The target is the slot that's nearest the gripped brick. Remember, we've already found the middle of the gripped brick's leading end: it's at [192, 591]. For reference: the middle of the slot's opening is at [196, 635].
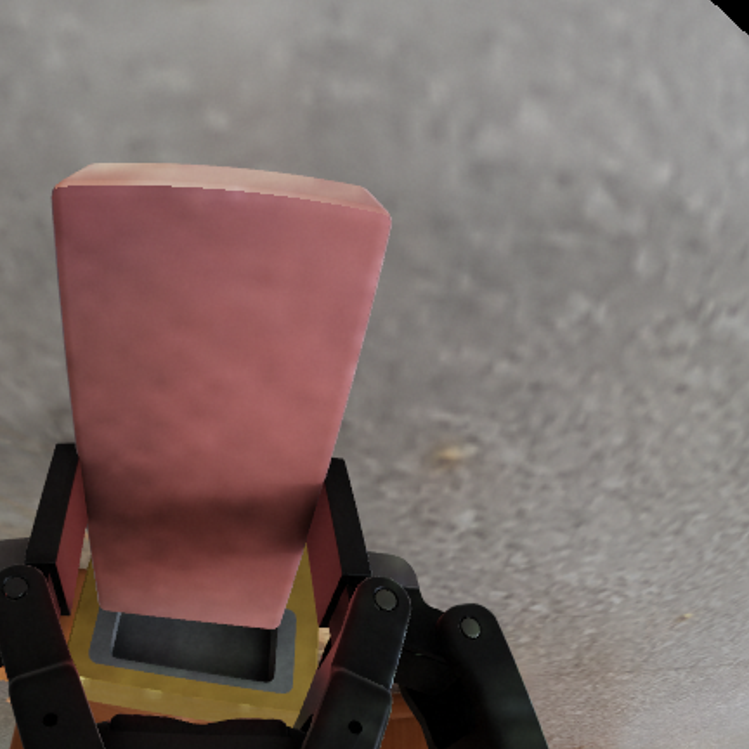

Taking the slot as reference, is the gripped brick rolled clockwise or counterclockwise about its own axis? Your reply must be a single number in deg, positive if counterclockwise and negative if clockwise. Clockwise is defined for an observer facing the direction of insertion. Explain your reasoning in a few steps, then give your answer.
Across its leading end, its midline runs from [106, 582] to [278, 601]
Matched to the slot, that would run from [106, 580] to [278, 602]
So it's rolled about 1° counterclockwise
So: 1
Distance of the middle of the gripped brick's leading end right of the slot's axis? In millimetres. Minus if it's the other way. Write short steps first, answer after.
Leading end at [192, 591], slot at [196, 635]
Gap along the axis ≈ 30.7 mm
Pushed straight in, it lands at [183, 630]
Its miss has a component of 13.4 px left
Scale that way ≈ 2.57 px/mm
Offset = 13.4 / 2.57 = 5.2 mm
So: -5.2
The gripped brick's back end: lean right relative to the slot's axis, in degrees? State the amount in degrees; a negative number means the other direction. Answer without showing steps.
-5
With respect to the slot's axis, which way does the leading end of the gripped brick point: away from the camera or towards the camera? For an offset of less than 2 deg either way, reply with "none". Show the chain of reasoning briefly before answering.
If it were straight, the gripped brick would be seen about 30° from end-on
It's seen about 36° from end-on
Its back end leans 36 - 30 = 6° away from the camera, so its leading end points towards the camera
So: towards
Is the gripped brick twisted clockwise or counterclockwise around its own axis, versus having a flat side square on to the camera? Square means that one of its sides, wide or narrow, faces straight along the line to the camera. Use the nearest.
clockwise
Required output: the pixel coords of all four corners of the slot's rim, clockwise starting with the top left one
[122, 588], [278, 615], [273, 683], [107, 656]
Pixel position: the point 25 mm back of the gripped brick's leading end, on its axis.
[195, 542]
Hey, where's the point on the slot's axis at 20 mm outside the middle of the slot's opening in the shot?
[202, 611]
